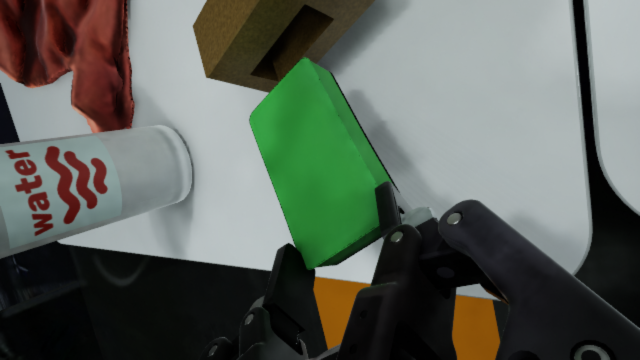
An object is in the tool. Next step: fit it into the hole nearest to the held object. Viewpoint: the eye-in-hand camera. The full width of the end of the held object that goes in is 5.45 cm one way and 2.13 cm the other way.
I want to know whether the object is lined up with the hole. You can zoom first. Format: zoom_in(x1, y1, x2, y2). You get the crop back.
zoom_in(100, 0, 450, 350)
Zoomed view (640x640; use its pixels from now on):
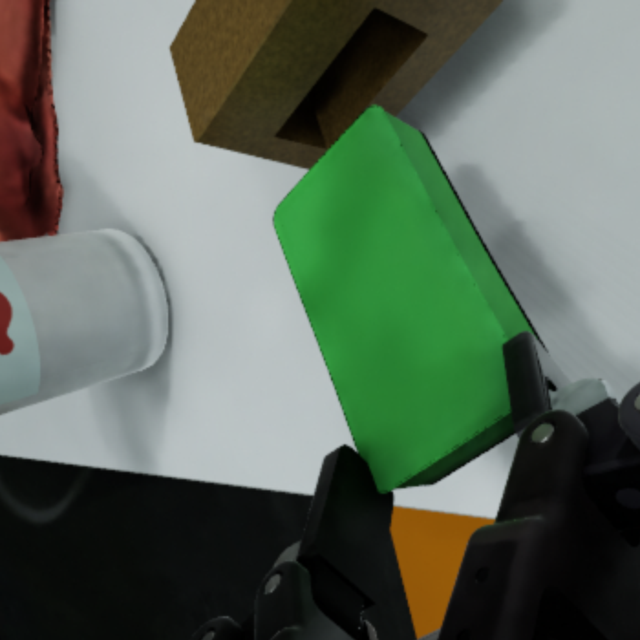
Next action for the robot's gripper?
Tilt the object's tail end 4.3° left and 6.1° to the far side, pivoting on its leading end. Turn it 8.3° counterclockwise, as seen from its tail end. Shift the object 10.9 mm right and 13.1 mm to the near side. Then slide it straight in.
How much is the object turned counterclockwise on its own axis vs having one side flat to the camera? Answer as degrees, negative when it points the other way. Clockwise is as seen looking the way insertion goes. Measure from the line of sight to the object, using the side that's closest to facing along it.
29.9
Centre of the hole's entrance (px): (347, 88)
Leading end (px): (341, 169)
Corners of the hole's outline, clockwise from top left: (374, 7), (429, 34), (327, 151), (273, 136)
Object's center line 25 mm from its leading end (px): (368, 225)
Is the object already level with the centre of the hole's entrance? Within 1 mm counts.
No
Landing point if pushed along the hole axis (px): (326, 125)
